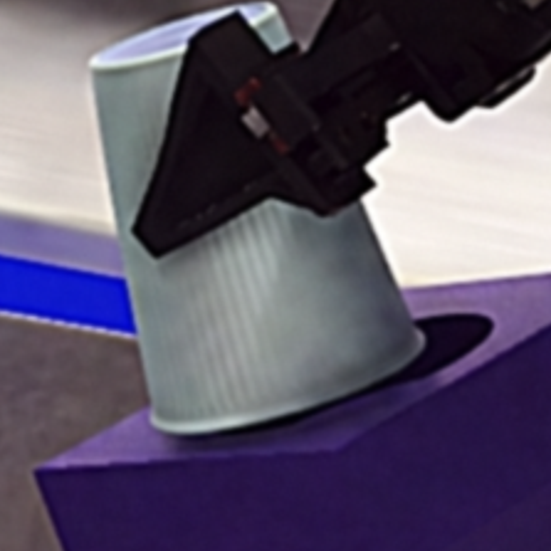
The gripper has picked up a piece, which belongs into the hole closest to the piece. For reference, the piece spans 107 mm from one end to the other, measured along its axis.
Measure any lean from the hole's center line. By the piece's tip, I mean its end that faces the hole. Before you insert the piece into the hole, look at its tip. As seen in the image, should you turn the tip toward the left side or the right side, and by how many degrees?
The right side, 3 degrees

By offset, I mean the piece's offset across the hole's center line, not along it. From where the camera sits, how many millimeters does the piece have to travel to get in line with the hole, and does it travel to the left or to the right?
17 mm, to the right
